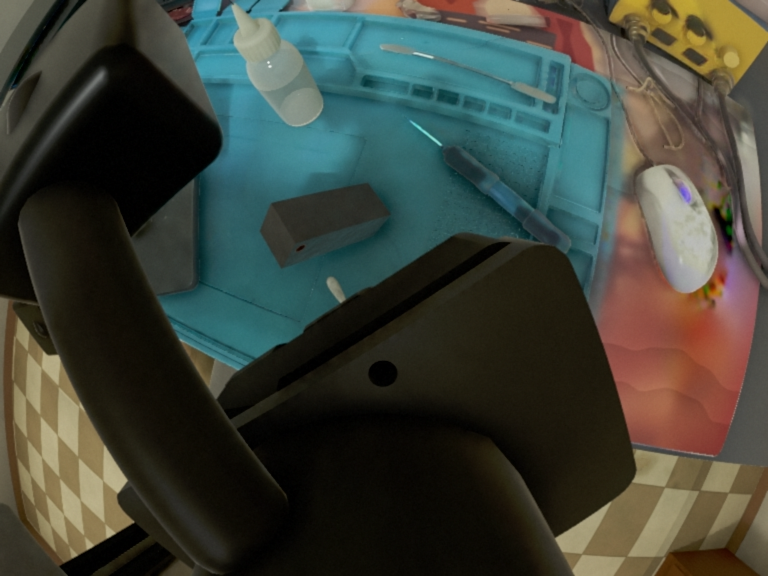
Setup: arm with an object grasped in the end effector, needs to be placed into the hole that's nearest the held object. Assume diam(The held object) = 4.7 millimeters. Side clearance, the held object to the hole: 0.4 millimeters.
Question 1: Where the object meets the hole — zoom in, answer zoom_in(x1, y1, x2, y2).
zoom_in(270, 190, 390, 310)
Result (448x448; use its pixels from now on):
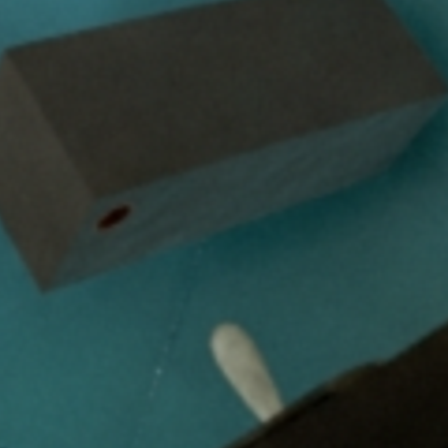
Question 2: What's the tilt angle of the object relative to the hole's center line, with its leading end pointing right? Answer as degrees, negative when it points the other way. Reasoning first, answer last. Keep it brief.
Leading end at [219, 326]
10 mm back along its center line: [261, 395]
If it were straight, that would be at [263, 394]
The difference has a component of 2.6 px left
At about 8.36 px/mm, that's 2.6 / 8.36 = 0.3 mm
Its tail end leans asin(0.3 / 10) = 2° that way, so its leading end points right
Final answer: 2
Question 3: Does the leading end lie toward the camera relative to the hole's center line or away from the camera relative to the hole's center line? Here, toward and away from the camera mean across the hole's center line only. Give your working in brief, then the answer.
Leading end at [219, 326], hole at [114, 217]
Gap along the axis ≈ 24.0 mm
Pushed straight in, it lands at [121, 170]
Its miss has a component of 35.6 px toward the camera
Scale that way ≈ 2.83 px/mm
Offset = 35.6 / 2.83 = 12.6 mm
Final answer: Toward
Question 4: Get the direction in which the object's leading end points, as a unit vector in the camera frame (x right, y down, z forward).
[-0.53, -0.84, 0.15]
